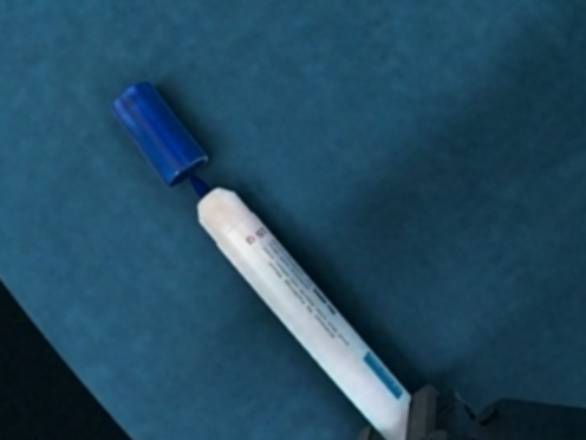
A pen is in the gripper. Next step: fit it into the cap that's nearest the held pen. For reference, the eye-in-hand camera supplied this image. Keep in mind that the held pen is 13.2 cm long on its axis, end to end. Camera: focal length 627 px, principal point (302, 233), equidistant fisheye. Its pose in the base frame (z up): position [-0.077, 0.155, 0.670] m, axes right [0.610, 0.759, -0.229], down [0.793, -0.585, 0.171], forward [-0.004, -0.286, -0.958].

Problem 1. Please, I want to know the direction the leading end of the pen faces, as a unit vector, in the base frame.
[-1.00, -0.06, 0.00]

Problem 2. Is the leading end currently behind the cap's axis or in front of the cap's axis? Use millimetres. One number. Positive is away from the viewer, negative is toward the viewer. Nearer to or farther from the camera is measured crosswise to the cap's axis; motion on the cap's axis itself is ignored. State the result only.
-1.9

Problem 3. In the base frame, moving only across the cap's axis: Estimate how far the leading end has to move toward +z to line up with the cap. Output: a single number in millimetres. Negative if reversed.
-1.7

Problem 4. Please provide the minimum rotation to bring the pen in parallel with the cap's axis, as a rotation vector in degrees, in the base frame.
[0, 0, -3]

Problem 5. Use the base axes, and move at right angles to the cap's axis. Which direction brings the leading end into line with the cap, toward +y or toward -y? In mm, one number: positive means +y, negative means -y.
-0.9

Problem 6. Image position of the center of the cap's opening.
(187, 172)

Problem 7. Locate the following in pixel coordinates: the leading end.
(191, 176)

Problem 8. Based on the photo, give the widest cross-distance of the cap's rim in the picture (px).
46 px

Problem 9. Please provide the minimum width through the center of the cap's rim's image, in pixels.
9 px

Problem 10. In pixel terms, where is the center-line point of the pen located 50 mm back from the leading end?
(302, 307)

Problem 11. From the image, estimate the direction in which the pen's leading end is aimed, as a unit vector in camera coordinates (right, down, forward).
[-0.65, -0.76, 0.02]

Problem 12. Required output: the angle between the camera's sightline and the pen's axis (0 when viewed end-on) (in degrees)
78°

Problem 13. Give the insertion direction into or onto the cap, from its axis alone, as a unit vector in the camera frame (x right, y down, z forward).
[-0.61, -0.79, 0.00]

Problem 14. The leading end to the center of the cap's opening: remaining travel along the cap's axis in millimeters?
1.8 mm

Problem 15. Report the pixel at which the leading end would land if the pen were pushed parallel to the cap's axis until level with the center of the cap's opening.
(187, 171)

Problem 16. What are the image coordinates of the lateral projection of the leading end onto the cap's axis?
(191, 177)

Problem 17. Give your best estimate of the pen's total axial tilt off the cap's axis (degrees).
3°
